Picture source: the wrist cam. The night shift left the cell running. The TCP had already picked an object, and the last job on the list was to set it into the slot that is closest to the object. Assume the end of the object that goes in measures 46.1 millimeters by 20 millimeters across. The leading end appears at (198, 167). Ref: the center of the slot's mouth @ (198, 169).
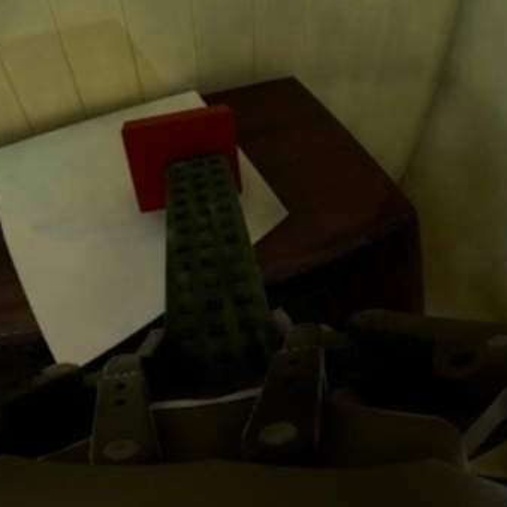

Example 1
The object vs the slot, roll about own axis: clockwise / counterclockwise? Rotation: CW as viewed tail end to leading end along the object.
Counterclockwise
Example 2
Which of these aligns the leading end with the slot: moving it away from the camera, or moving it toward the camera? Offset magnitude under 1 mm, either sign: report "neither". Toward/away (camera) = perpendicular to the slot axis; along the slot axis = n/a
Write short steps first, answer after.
Leading end at (198, 167), slot at (198, 169)
Gap along the axis ≈ 12.0 mm
Pushed straight in, it lands at (196, 162)
Its miss has a component of 7.5 px toward the camera
Scale that way ≈ 1.17 px/mm
Offset = 7.5 / 1.17 = 6.4 mm
=> Away
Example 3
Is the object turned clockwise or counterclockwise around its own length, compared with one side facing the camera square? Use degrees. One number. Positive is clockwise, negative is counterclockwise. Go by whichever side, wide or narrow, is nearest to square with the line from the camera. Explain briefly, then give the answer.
Across its leading end, its midline runs from (173, 172) to (223, 162)
Square to the camera, that would run from (173, 170) to (224, 164)
So it's rolled about 5° counterclockwise
=> -5
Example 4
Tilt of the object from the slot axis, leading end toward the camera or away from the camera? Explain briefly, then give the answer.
Leading end at (198, 167)
50 mm back along its center line: (203, 210)
If it were straight, that would be at (208, 196)
The difference has a component of 12.8 px away from the camera
At about 1.4 px/mm, that's 12.8 / 1.4 = 9.1 mm
Its tail end leans asin(9.1 / 50) = 10° that way, so its leading end points toward the camera
=> Toward
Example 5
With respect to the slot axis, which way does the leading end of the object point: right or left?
Right
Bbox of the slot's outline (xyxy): [165, 150, 229, 187]
